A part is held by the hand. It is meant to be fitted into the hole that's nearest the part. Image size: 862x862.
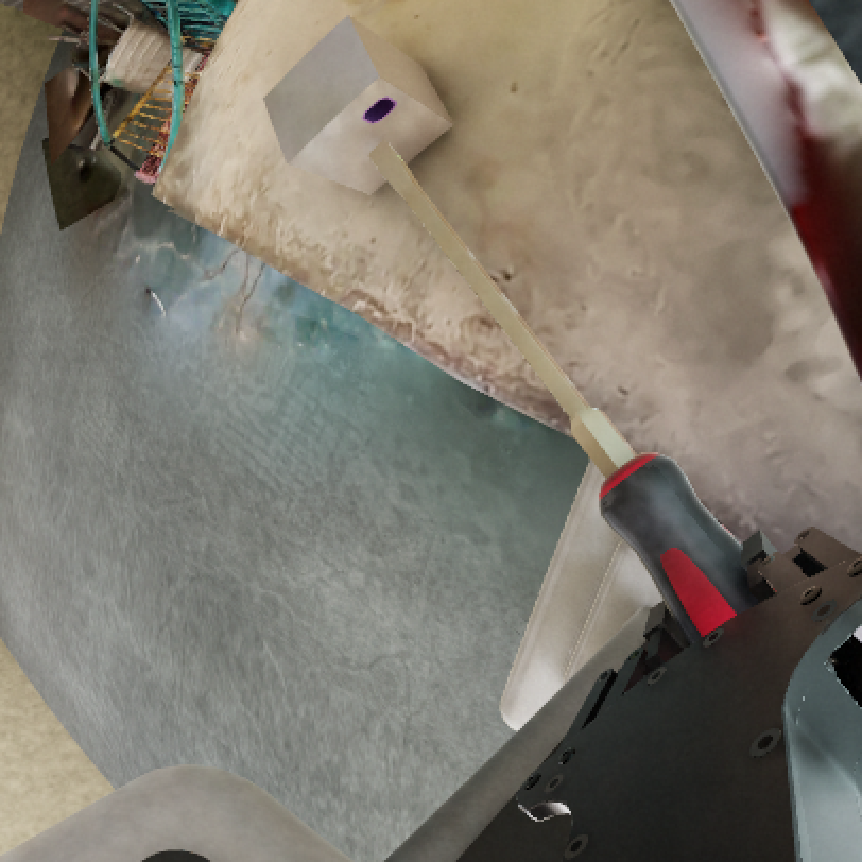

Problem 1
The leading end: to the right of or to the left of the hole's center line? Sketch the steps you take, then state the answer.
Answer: Leading end at (376, 147), hole at (379, 110)
Gap along the axis ≈ 14.4 mm
Pushed straight in, it lands at (364, 120)
Its miss has a component of 18.2 px left
Scale that way ≈ 2.92 px/mm
Offset = 18.2 / 2.92 = 6.2 mm
Answer: left
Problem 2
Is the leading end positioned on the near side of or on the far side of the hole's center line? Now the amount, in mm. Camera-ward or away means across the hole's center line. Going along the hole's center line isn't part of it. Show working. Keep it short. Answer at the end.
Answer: Leading end at (376, 147), hole at (379, 110)
Gap along the axis ≈ 14.4 mm
Pushed straight in, it lands at (364, 120)
Its miss has a component of 2.0 px to the far side
Scale that way ≈ 1.77 px/mm
Offset = 2.0 / 1.77 = 1.1 mm
Answer: 1.1 mm to the far side
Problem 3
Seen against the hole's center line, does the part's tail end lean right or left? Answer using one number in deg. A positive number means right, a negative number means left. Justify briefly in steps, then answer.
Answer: Leading end at (376, 147)
50 mm back along its center line: (449, 241)
If it were straight, that would be at (430, 256)
The difference has a component of 23.7 px right
At about 3.27 px/mm, that's 23.7 / 3.27 = 7.2 mm
Its tail end leans asin(7.2 / 50) = 8° that way, so its leading end points left
Answer: 8
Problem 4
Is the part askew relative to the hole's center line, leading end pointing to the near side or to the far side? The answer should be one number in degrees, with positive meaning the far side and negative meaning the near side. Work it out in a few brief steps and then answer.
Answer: If it were straight, the part would be seen about 51° from end-on
It's seen about 49° from end-on
Its tail end leans 51 - 49 = 2° to the near side, so its leading end points to the far side
Answer: 2
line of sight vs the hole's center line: 48 degrees
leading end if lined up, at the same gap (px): (392, 136)
